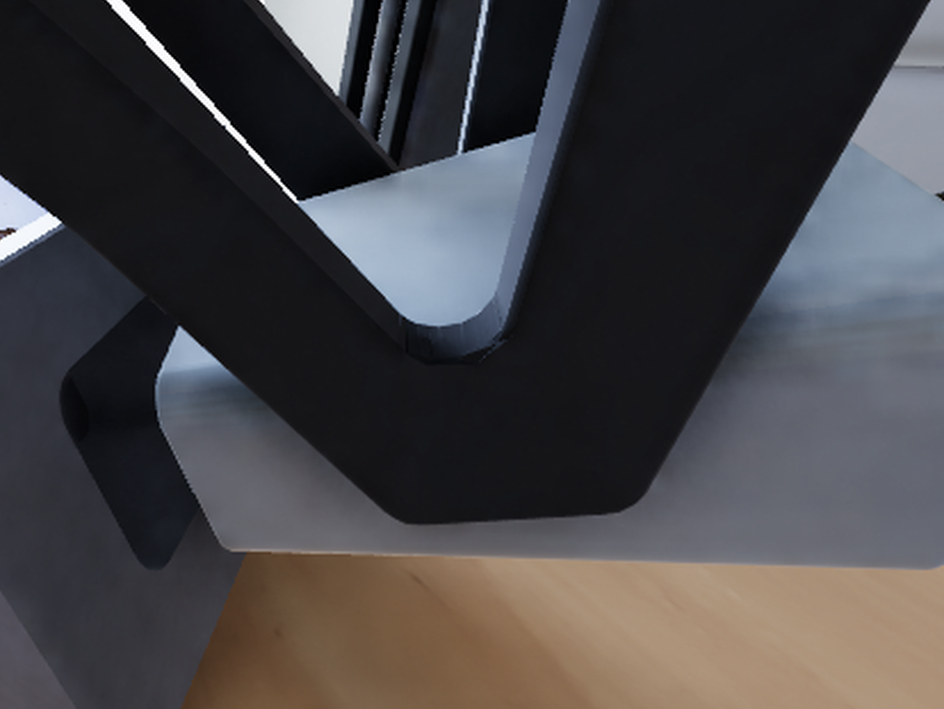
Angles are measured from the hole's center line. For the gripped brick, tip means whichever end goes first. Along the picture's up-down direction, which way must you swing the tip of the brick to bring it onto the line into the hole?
Downward
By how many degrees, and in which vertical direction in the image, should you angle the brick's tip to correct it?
3° down
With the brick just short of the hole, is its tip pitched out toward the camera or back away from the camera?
Out toward the camera
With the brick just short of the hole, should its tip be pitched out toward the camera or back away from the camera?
Back away from the camera
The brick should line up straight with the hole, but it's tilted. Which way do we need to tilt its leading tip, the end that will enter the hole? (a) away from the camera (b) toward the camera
a
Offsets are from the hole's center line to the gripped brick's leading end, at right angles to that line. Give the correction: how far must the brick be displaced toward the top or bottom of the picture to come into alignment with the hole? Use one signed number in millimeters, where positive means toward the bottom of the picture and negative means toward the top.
+1.7 mm
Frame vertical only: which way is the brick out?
Toward the top
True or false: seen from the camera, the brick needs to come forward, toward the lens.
True
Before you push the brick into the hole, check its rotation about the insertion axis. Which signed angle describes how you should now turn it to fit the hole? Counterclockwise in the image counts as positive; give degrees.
-10°
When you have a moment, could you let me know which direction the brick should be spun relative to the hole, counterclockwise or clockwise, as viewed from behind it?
Clockwise
